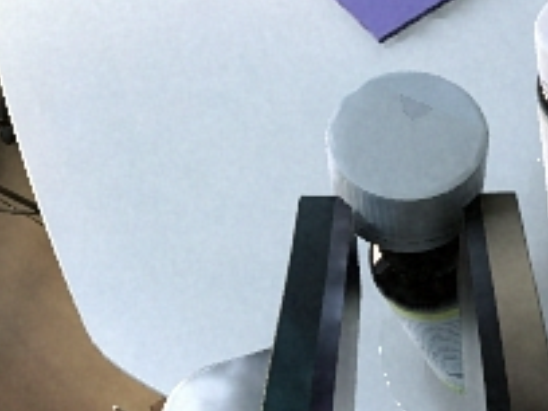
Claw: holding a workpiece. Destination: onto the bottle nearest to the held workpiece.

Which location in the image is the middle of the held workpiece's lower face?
(407, 186)
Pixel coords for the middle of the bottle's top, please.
(419, 225)
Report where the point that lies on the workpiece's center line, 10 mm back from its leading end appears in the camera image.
(407, 146)
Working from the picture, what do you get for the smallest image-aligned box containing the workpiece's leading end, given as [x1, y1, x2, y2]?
[334, 127, 481, 253]
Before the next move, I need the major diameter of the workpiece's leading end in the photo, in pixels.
148 px
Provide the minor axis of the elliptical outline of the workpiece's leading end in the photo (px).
125 px
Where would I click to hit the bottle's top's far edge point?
(404, 189)
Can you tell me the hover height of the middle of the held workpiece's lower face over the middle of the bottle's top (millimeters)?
17 mm
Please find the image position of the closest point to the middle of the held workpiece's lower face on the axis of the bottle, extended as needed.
(395, 170)
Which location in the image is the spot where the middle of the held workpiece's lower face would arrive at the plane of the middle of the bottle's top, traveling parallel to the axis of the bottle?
(431, 240)
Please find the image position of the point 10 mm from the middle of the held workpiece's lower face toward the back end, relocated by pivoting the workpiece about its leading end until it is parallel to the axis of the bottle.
(390, 145)
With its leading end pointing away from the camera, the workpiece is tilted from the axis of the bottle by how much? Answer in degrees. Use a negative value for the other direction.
7
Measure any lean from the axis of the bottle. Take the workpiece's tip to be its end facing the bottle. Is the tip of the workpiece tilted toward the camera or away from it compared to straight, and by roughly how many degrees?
Away from the camera, 7°
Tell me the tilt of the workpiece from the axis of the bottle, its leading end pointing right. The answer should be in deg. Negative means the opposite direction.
-12
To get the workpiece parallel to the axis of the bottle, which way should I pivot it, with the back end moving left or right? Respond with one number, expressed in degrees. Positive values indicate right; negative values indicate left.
-12
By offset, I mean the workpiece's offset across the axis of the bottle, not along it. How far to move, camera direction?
4 mm away from the camera.
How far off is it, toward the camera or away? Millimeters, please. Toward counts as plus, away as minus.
+4 mm
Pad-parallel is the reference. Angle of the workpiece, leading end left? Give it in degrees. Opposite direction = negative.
1
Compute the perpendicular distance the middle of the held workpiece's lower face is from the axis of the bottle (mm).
4 mm
